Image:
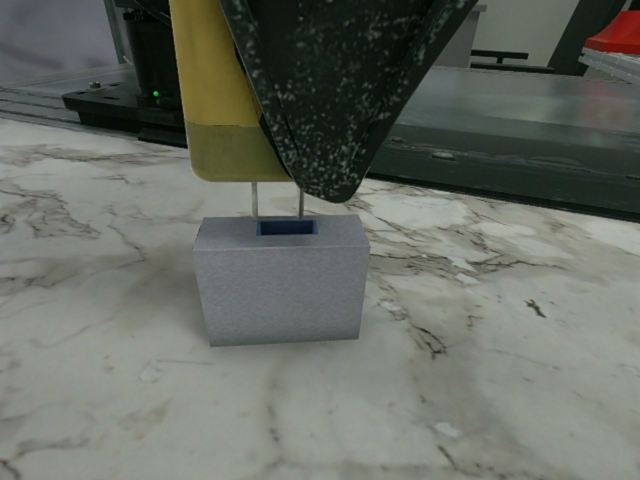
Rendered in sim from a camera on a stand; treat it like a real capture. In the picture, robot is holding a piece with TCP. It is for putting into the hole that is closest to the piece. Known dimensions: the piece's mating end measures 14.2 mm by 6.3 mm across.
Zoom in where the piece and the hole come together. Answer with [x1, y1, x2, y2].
[220, 140, 350, 270]
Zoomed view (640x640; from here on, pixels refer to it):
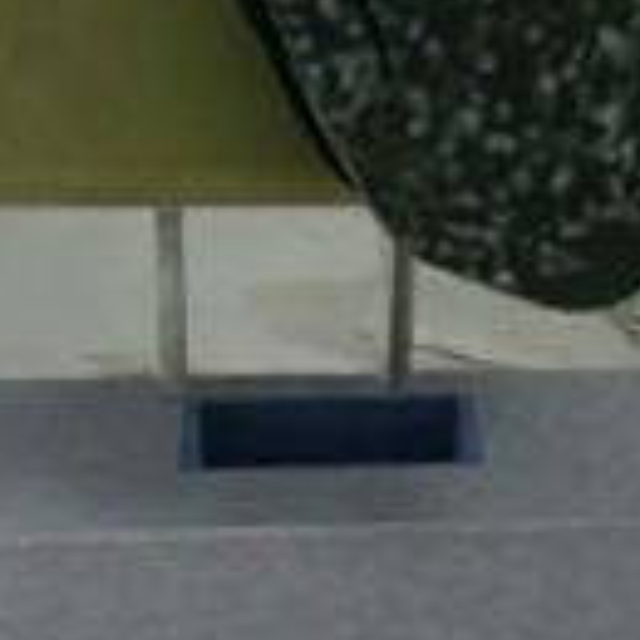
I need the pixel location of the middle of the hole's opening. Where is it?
[329, 431]
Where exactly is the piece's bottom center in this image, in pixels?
[283, 389]
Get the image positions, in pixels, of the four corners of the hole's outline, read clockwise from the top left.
[198, 401], [456, 396], [467, 462], [193, 469]
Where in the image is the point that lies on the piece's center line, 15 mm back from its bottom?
[284, 146]
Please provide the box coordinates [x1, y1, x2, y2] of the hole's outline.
[193, 396, 467, 469]
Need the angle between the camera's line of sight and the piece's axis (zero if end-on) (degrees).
61°
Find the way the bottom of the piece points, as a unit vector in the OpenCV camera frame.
[-0.07, 0.85, 0.53]
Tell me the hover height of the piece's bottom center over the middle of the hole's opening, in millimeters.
1.6 mm
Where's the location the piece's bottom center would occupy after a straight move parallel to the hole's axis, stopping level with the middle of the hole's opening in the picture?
[284, 412]
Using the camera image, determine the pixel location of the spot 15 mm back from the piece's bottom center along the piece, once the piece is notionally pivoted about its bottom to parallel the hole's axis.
[274, 148]
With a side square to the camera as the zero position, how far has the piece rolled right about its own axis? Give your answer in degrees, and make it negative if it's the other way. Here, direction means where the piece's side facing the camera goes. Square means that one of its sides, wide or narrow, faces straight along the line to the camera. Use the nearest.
4
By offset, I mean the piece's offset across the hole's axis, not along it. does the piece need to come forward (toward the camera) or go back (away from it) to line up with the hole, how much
forward, 2.3 mm
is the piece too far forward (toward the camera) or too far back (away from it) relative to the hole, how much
too far back, 2.3 mm
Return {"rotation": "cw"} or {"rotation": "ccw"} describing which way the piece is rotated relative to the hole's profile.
{"rotation": "ccw"}
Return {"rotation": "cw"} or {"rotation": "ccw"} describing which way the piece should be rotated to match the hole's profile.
{"rotation": "cw"}
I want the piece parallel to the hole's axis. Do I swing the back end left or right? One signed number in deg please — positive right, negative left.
-2
